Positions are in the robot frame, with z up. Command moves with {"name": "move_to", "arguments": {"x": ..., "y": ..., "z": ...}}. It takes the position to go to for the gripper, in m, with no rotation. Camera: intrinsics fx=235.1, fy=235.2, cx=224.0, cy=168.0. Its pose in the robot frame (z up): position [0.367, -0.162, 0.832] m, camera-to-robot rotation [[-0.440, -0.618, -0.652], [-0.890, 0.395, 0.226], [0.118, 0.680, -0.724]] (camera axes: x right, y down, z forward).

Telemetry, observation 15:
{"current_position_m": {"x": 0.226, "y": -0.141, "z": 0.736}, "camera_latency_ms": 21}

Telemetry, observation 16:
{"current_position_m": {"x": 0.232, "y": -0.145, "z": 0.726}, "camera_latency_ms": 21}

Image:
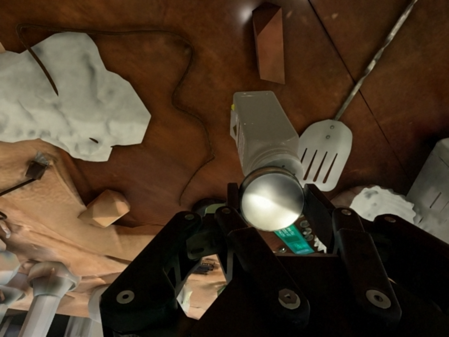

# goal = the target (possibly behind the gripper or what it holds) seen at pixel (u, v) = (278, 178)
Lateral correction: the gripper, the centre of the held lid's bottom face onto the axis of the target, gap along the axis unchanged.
{"name": "move_to", "arguments": {"x": 0.228, "y": -0.155, "z": 0.726}}

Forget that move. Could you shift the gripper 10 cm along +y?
{"name": "move_to", "arguments": {"x": 0.232, "y": -0.045, "z": 0.726}}

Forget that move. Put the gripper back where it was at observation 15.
{"name": "move_to", "arguments": {"x": 0.226, "y": -0.141, "z": 0.736}}
